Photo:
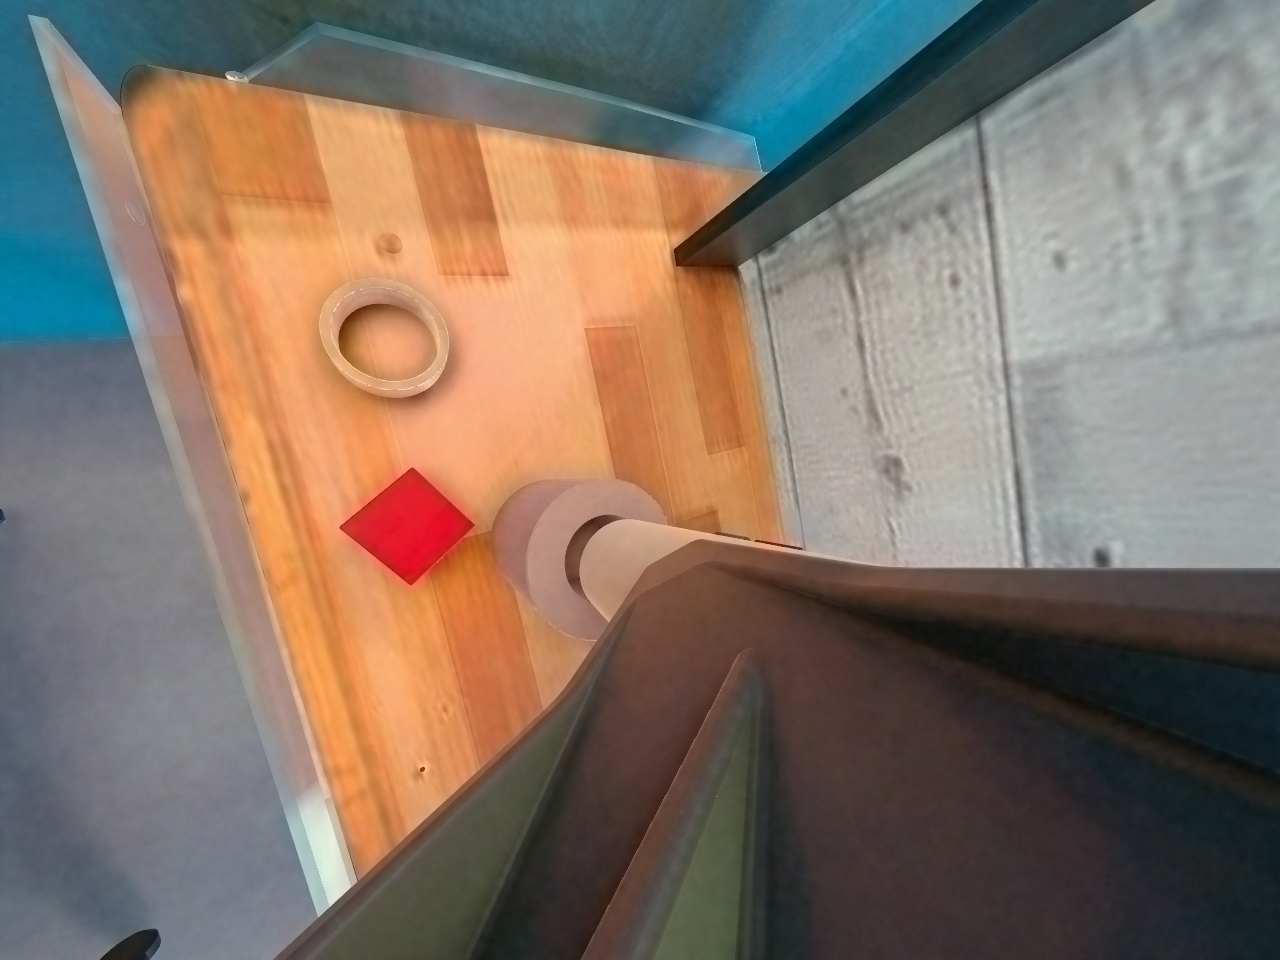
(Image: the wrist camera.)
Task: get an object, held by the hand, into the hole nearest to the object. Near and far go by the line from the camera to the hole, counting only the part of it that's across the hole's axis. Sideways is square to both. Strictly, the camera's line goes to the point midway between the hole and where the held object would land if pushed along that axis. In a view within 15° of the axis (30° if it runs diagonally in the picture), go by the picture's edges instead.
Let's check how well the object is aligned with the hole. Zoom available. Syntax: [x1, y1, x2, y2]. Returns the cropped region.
[500, 470, 700, 670]
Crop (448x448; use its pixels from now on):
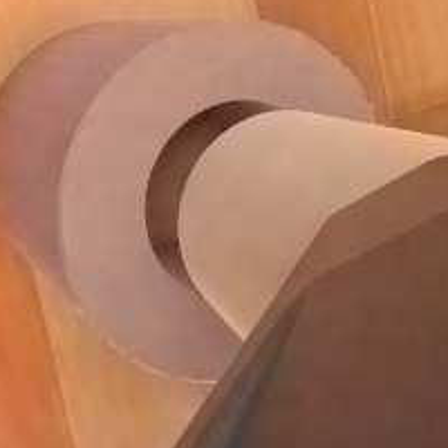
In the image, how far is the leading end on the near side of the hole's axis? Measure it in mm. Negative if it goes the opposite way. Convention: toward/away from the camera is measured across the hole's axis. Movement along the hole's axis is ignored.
+0.3
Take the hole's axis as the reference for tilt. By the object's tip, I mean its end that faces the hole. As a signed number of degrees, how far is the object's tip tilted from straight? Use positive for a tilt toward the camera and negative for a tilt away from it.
-9°
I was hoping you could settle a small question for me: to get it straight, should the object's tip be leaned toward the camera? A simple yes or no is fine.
Yes
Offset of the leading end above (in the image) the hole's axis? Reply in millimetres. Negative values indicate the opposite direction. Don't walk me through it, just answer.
-0.1
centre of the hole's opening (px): x=240, y=199
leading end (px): x=282, y=217
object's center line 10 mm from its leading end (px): x=307, y=231
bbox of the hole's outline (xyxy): [144, 99, 327, 300]
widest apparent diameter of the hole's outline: 204 px
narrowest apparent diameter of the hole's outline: 178 px
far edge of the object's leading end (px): x=373, y=253
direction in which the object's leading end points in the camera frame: [-0.34, 0.03, 0.94]
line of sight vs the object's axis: 20 deg
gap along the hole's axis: 14.4 mm
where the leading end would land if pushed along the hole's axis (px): x=238, y=199
